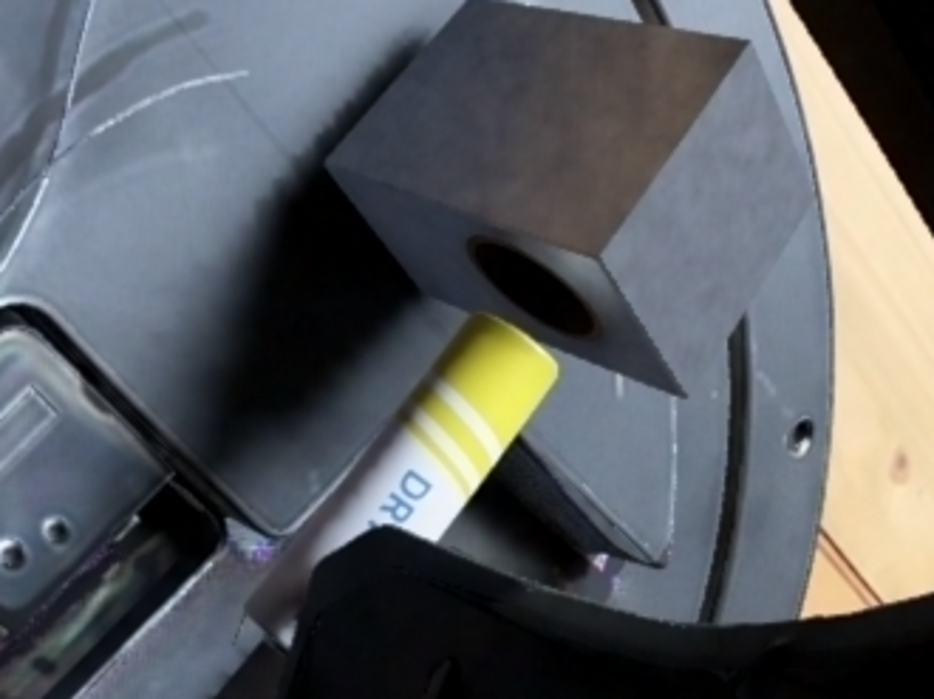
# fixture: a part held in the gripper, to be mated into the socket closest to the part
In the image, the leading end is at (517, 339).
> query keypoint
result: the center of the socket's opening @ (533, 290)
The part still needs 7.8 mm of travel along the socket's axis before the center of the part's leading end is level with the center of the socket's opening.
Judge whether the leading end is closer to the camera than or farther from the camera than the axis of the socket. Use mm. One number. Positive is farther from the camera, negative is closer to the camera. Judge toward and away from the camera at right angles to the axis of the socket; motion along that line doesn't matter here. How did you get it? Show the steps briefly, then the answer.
Leading end at (517, 339), socket at (533, 290)
Gap along the axis ≈ 7.8 mm
Pushed straight in, it lands at (551, 294)
Its miss has a component of 7.0 px closer to the camera
Scale that way ≈ 2.33 px/mm
Offset = 7.0 / 2.33 = 3.0 mm
Final answer: -3.0
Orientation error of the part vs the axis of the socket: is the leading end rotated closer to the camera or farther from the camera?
Closer
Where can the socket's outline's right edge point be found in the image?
(592, 332)
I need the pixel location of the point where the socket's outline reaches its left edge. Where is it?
(474, 247)
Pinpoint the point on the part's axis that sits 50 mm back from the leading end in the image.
(281, 647)
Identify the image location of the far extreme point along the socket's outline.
(521, 307)
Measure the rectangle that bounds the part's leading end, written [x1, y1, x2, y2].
[473, 306, 562, 371]
